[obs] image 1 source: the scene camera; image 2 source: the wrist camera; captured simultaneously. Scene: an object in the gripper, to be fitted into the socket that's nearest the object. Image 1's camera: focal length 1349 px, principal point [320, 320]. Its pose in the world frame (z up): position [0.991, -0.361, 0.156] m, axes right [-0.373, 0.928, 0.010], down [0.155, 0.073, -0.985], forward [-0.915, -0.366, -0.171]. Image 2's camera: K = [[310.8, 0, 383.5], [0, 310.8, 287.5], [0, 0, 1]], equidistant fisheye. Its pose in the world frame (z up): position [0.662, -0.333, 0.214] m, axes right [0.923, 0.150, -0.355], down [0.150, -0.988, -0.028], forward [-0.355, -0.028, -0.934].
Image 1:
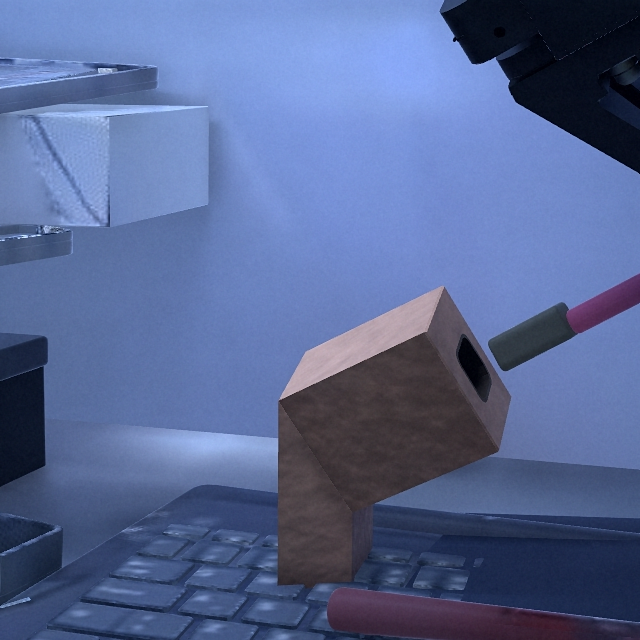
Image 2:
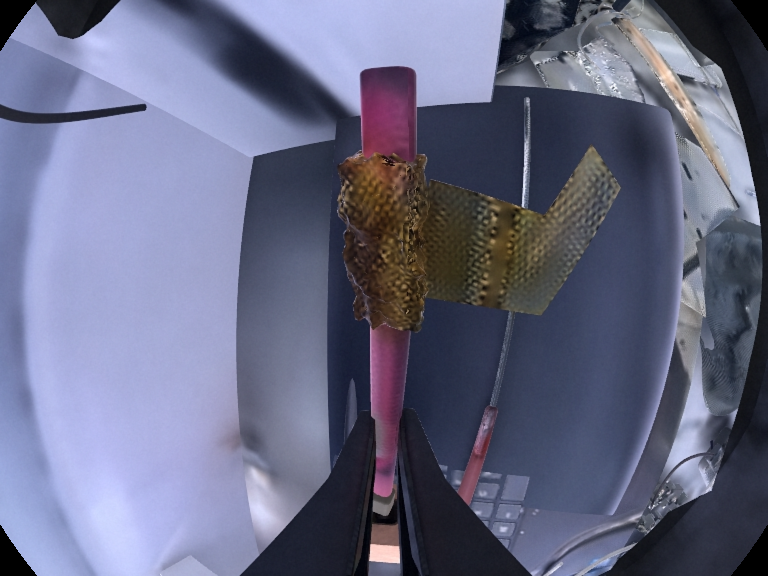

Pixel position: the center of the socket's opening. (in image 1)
[474, 367]

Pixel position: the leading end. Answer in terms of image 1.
[499, 354]

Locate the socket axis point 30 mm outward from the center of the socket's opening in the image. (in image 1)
[570, 324]

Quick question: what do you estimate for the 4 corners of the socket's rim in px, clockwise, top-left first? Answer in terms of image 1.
[464, 333], [491, 376], [484, 402], [456, 357]

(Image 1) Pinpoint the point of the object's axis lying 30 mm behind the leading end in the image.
[591, 306]

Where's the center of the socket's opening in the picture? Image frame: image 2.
[383, 511]

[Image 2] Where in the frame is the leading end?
[382, 506]

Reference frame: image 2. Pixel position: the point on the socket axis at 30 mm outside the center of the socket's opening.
[381, 490]

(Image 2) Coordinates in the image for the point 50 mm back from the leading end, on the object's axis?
[383, 471]

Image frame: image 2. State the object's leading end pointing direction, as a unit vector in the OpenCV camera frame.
[-0.02, 0.84, 0.54]

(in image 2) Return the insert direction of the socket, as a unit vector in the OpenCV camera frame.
[0.04, 0.88, 0.47]

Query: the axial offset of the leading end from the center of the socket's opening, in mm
8.1 mm

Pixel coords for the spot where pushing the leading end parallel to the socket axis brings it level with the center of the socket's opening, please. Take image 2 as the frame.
[382, 511]

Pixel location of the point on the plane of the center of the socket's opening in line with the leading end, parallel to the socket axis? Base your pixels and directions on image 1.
[474, 365]

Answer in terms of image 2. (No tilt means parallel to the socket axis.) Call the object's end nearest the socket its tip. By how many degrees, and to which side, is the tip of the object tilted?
2.5° to the left

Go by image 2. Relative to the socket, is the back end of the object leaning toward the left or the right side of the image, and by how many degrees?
Toward the right side, 2.5 degrees

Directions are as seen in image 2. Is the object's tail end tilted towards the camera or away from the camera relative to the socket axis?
towards

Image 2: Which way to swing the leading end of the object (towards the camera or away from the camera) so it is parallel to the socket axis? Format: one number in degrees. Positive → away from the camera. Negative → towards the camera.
-5.0

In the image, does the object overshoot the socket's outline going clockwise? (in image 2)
Yes.

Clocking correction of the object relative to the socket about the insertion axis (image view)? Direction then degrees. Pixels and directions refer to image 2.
CCW 18.0 deg
